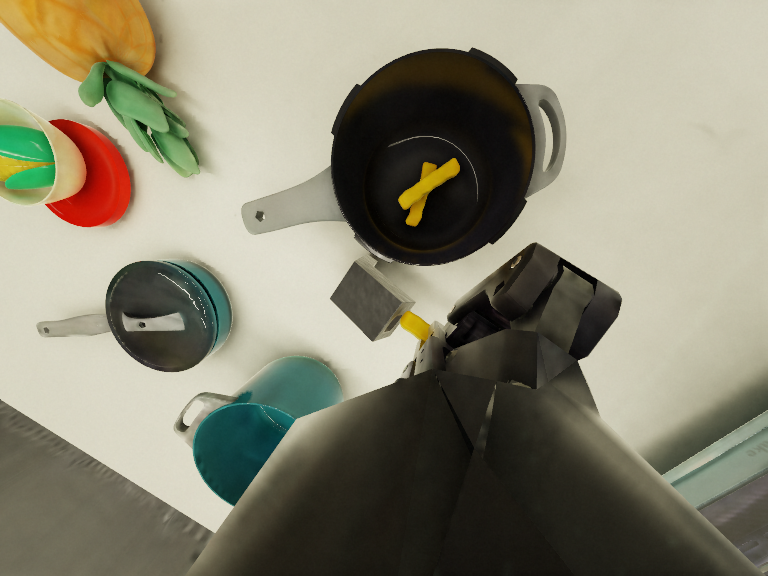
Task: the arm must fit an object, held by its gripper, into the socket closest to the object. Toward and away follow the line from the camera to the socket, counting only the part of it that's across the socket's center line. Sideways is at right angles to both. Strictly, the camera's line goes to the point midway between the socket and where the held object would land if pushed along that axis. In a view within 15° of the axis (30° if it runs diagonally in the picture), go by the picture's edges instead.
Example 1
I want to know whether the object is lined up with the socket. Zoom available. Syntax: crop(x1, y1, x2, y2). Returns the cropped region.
crop(370, 260, 470, 360)
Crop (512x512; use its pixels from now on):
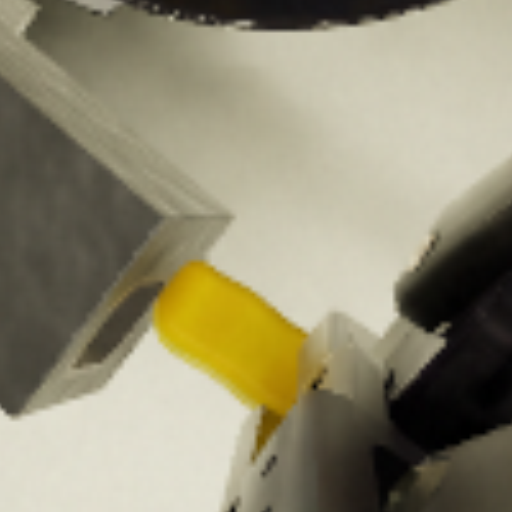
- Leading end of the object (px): [166, 284]
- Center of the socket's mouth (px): [119, 324]
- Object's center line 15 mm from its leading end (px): [252, 353]
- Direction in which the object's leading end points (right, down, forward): [-0.76, -0.59, 0.27]
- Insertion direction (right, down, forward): [-0.70, -0.61, 0.36]
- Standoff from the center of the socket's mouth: 2 mm
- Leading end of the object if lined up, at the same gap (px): [132, 336]
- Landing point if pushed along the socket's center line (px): [153, 273]
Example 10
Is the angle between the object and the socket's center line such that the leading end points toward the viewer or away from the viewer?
Toward
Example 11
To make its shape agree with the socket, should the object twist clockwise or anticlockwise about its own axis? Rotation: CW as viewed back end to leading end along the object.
Anticlockwise
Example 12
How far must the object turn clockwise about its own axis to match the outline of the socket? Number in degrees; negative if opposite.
-25
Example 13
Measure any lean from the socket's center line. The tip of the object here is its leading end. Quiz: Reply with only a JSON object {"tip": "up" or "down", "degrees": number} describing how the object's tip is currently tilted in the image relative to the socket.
{"tip": "down", "degrees": 3}
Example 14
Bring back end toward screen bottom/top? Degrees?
Toward screen bottom, 3°
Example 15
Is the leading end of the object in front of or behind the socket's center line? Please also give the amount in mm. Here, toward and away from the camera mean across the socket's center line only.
Hard to tell from this view: probably between 9 mm in front and 4 mm behind. A closer look or another angle would help.
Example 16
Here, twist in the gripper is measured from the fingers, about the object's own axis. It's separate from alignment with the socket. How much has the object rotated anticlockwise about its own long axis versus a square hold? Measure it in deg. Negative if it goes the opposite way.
-25
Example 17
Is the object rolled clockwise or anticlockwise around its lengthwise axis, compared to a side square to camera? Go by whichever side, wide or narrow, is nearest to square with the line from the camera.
Clockwise
